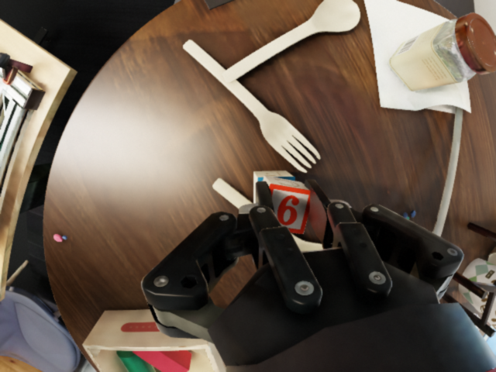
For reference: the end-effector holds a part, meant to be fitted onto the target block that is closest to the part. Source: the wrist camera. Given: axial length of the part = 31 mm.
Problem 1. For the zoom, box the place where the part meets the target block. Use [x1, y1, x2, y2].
[230, 150, 330, 250]
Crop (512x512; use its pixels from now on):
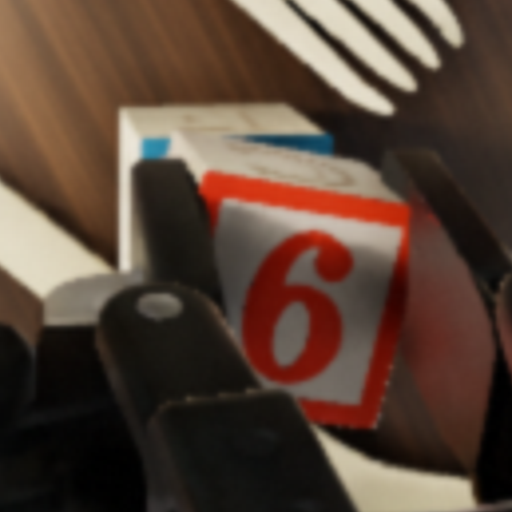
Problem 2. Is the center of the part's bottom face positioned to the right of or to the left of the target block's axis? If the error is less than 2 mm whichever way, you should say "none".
none
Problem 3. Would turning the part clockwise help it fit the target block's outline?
No.
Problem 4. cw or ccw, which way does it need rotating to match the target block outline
ccw
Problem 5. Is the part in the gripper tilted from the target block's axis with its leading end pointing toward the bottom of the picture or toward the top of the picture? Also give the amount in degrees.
Up, 1°
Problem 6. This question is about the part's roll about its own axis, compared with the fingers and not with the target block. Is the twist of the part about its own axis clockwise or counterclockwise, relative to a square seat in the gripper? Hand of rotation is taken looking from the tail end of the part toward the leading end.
Clockwise
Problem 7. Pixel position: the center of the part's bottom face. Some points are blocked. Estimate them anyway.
[249, 244]
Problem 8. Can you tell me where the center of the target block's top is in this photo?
[234, 231]
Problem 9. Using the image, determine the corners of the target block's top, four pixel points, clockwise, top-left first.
[134, 138], [333, 133], [329, 319], [135, 326]
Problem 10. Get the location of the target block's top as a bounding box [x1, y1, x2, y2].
[134, 133, 333, 326]
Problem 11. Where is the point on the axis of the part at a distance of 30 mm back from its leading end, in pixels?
[289, 305]
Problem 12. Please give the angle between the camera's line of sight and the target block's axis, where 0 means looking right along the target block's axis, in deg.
16°
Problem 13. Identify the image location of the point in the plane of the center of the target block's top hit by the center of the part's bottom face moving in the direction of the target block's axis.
[244, 237]
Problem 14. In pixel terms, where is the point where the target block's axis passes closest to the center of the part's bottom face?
[239, 238]
